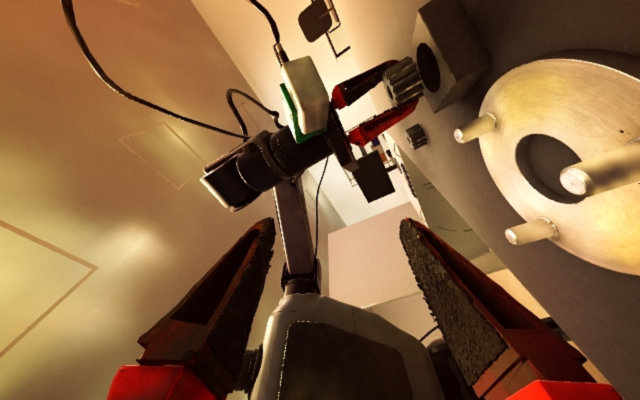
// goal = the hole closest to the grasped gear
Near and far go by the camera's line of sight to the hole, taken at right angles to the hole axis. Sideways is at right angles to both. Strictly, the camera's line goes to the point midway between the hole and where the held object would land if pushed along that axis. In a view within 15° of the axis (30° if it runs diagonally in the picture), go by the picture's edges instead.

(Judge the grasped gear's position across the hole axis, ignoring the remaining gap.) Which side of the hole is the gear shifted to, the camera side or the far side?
The far side, 12.7 mm.

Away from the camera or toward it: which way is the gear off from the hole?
away

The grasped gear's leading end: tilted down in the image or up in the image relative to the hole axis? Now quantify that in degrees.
0°
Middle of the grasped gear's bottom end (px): (414, 78)
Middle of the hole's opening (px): (427, 69)
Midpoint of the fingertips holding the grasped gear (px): (407, 83)
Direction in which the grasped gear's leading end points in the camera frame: [0.86, -0.40, -0.31]
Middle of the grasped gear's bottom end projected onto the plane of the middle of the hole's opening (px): (423, 73)
